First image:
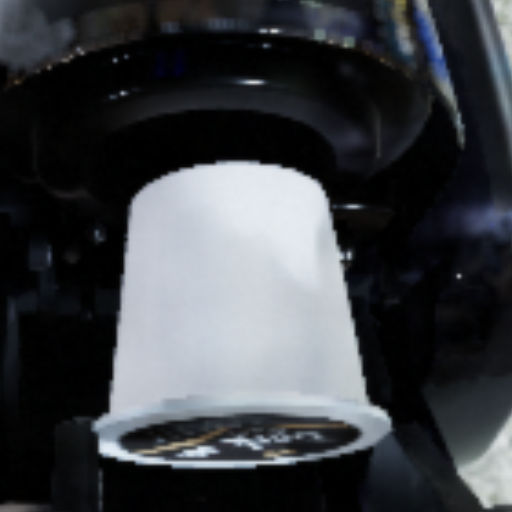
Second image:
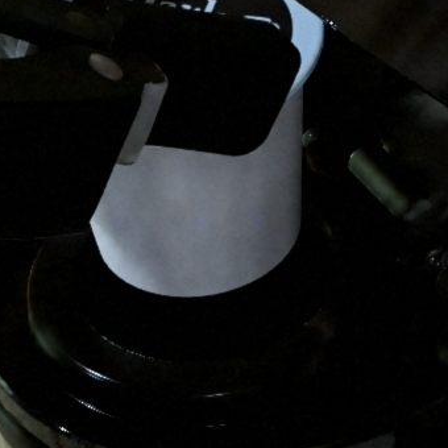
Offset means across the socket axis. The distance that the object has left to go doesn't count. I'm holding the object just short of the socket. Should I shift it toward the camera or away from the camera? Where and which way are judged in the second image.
I should shift it toward the camera.

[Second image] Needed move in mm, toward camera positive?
3.9 mm

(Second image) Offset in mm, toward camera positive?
-3.9 mm
